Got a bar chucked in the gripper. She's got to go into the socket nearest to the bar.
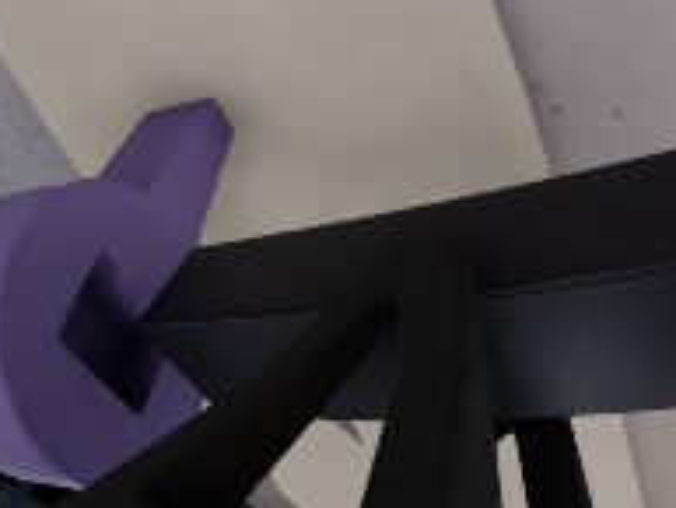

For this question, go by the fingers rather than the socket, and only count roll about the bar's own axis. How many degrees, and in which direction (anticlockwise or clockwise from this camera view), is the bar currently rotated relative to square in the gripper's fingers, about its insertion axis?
6°, clockwise
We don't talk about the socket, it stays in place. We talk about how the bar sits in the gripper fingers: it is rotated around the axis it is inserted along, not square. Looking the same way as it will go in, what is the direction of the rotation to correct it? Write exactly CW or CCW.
CCW
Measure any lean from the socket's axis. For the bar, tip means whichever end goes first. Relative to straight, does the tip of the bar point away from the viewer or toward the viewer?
away
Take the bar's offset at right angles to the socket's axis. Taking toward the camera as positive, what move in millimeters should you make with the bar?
7.5 mm
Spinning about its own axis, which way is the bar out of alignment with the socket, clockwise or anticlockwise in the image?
It's out clockwise.
